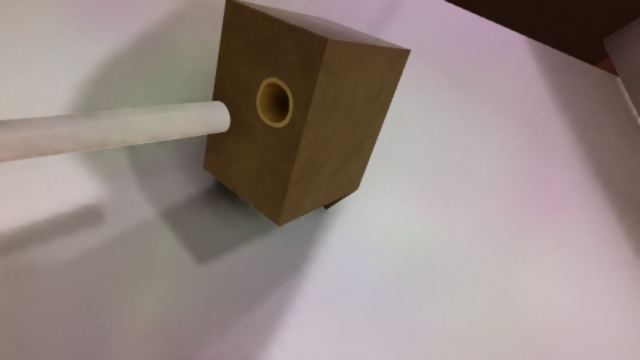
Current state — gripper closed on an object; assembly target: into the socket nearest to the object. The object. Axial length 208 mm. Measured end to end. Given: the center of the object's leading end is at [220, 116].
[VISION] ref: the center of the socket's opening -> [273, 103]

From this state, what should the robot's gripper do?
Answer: Shift the object 2 mm up in the image and 3 mm toward the camera. Then push it straight in.

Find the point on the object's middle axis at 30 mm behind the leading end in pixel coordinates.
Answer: [90, 131]

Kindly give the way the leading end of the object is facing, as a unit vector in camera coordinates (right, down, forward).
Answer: [0.60, -0.23, 0.77]

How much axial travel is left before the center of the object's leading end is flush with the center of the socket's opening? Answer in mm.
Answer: 17 mm

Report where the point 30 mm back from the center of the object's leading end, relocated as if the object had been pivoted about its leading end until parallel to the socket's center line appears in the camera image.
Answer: [90, 130]

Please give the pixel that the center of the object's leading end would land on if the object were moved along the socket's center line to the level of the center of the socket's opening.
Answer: [267, 111]
